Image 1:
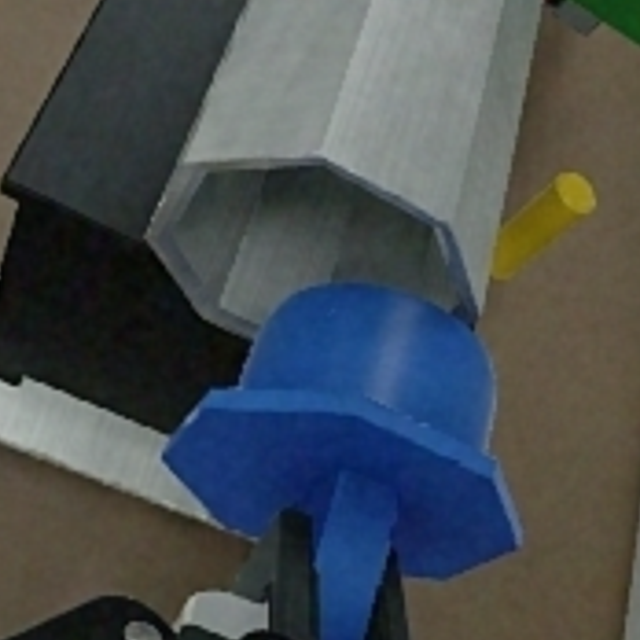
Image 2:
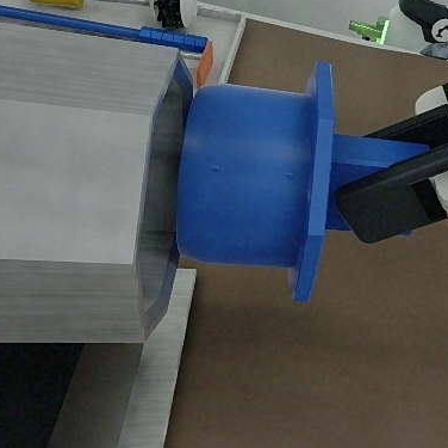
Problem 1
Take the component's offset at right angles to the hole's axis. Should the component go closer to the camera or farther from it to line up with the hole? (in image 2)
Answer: Closer
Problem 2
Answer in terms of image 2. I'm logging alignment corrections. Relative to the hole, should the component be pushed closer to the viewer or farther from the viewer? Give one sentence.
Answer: It should be pushed closer to the viewer.
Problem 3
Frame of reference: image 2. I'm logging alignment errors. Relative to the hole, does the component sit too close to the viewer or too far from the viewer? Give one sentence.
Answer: It sits too far from the viewer.
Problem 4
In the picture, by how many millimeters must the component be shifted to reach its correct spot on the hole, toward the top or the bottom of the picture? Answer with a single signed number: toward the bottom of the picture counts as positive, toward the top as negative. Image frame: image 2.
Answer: +5.6 mm
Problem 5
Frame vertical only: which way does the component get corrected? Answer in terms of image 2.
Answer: Toward the bottom
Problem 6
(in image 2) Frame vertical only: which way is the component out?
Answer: Toward the top
